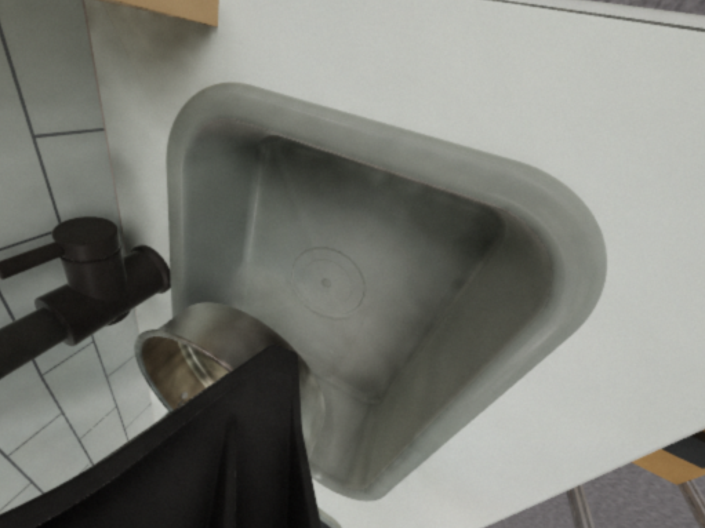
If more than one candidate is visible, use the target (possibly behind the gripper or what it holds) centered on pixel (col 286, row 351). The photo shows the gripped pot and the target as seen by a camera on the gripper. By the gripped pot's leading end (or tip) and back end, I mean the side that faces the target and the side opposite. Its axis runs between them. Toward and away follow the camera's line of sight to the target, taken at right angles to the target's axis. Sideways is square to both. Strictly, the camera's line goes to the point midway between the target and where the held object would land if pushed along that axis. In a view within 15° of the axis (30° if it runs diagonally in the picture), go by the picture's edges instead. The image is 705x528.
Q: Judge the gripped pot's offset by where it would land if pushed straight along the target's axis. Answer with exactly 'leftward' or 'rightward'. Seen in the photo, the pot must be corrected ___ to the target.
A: rightward
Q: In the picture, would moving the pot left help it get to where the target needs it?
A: No
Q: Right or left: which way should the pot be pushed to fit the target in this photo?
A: It should be pushed to the right.
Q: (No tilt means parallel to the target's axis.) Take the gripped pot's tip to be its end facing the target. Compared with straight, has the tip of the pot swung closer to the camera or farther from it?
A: closer
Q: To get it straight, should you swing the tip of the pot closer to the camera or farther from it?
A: farther
